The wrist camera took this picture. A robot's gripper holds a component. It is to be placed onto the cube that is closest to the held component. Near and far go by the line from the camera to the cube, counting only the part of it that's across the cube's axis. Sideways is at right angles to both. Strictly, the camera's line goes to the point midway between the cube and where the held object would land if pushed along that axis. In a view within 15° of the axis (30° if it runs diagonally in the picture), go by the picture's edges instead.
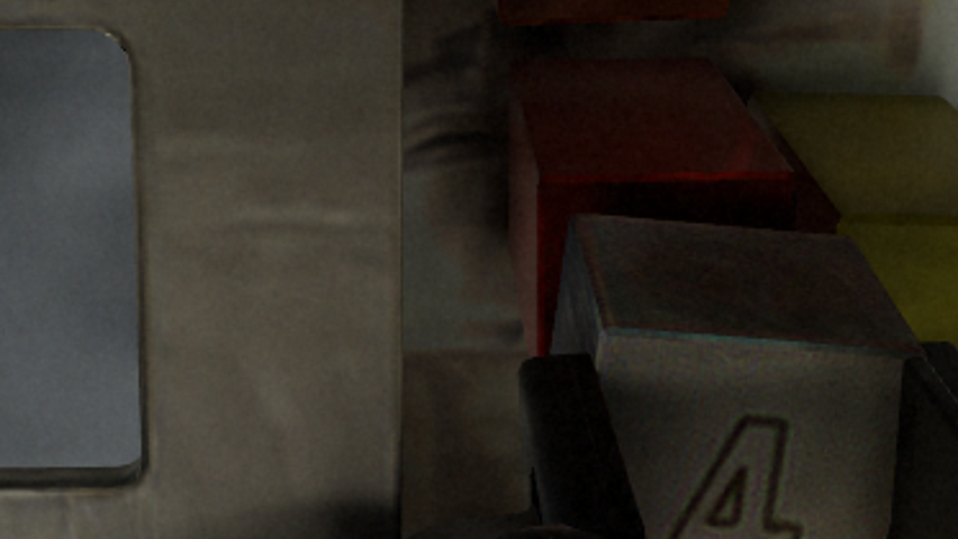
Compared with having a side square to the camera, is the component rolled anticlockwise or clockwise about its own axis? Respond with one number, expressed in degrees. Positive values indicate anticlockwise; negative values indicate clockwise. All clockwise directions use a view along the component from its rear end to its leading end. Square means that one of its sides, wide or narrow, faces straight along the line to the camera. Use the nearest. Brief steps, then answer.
Across its leading end, its midline runs from (550, 342) to (829, 363)
Square to the camera, that would run from (558, 401) to (825, 303)
So it's rolled about 27° clockwise
=> -27
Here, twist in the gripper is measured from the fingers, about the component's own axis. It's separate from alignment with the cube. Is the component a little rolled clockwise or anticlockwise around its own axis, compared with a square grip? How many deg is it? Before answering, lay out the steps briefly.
Across its leading end, its midline runs from (550, 342) to (829, 363)
Square in the fingers, that would run from (549, 359) to (831, 347)
So it's rolled about 8° clockwise
=> 8° clockwise
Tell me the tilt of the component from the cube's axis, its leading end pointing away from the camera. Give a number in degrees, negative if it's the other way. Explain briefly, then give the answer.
If it were straight, the component would be seen about 24° from end-on
It's seen about 28° from end-on
Its rear end leans 28 - 24 = 4° further from the camera, so its leading end points nearer to the camera
=> -4
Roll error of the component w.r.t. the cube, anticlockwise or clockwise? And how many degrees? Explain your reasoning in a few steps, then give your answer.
Across its leading end, its midline runs from (550, 342) to (829, 363)
Matched to the cube, that would run from (549, 357) to (831, 348)
So it's rolled about 7° clockwise
=> 7° clockwise
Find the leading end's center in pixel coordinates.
(690, 353)
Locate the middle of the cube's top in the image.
(666, 297)
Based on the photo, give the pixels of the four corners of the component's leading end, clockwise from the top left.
(569, 209), (854, 233), (804, 487), (533, 467)
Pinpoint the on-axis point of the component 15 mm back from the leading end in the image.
(716, 421)
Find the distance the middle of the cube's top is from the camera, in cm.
21.0 cm
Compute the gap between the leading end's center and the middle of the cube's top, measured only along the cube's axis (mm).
16.7
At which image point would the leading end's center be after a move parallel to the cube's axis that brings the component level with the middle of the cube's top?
(668, 296)
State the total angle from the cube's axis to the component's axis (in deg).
4
